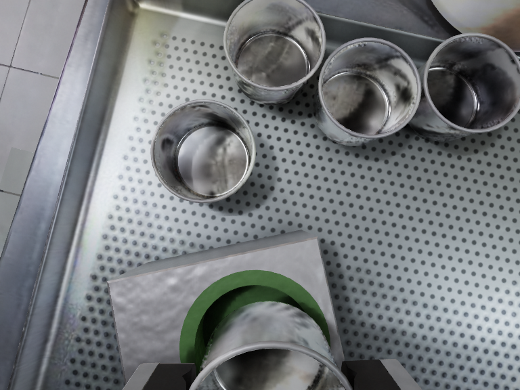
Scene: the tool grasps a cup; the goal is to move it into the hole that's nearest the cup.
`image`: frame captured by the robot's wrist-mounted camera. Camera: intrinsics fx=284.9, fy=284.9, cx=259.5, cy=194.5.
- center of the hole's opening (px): (255, 346)
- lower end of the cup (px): (267, 355)
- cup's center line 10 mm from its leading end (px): (268, 379)
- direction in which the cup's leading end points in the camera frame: [-0.01, -0.15, 0.99]
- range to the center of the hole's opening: 11.1 cm
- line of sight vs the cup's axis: 38 deg
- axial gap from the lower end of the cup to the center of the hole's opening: 5.8 mm
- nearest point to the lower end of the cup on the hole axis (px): (255, 354)
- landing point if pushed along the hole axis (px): (266, 346)
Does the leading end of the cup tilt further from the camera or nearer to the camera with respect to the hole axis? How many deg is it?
nearer, 12 deg
